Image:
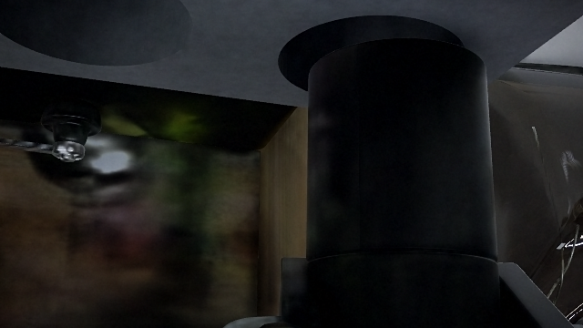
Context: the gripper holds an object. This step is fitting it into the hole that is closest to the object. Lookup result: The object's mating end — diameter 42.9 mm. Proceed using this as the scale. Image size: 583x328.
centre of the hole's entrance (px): (370, 63)
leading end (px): (395, 75)
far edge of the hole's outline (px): (373, 100)
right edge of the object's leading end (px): (485, 71)
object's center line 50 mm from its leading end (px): (400, 280)
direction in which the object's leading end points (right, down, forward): [0.02, -0.96, 0.27]
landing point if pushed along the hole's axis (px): (395, 61)
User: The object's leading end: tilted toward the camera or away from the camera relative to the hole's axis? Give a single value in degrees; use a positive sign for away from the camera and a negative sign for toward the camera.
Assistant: -2.9
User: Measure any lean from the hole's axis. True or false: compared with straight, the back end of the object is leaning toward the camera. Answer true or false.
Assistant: false
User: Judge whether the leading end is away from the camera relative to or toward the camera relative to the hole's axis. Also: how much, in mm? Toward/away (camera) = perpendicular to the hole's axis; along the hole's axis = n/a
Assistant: toward, 0.6 mm
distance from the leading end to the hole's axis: 6.1 mm
